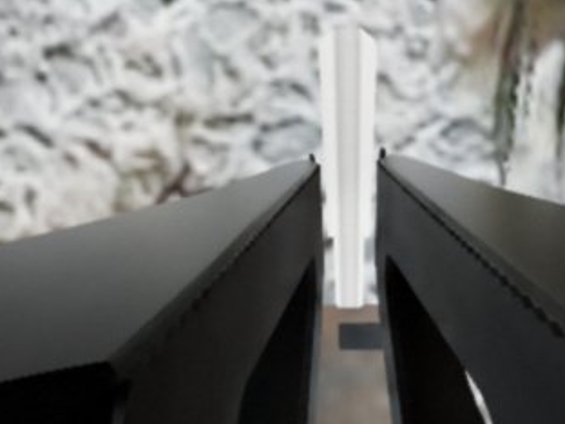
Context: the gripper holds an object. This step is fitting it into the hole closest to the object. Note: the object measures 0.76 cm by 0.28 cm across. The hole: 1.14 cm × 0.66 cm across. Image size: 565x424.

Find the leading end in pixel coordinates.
(349, 300)
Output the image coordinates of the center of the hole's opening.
(362, 336)
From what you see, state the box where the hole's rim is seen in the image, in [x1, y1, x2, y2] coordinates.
[338, 322, 388, 350]
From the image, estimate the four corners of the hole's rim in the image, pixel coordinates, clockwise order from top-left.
(338, 322), (385, 322), (388, 350), (338, 350)
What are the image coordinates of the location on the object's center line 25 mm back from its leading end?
(348, 227)
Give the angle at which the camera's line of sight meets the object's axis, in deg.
29.4
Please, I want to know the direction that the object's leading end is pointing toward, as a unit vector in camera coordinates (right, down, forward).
[0.06, 0.80, 0.60]
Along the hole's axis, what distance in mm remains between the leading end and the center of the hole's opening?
18.7 mm
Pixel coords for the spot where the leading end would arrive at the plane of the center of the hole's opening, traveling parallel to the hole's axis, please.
(349, 348)
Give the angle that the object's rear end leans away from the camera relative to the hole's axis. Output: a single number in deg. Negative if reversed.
-2.9
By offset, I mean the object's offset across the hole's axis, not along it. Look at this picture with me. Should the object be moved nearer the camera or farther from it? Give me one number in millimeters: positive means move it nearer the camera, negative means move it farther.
-3.0 mm
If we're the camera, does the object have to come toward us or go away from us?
away from us
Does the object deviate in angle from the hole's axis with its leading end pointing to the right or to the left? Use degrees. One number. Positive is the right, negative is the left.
-0.4
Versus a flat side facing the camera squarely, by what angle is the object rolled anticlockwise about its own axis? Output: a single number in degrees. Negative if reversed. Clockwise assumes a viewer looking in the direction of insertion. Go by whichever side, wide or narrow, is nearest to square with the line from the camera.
2.4
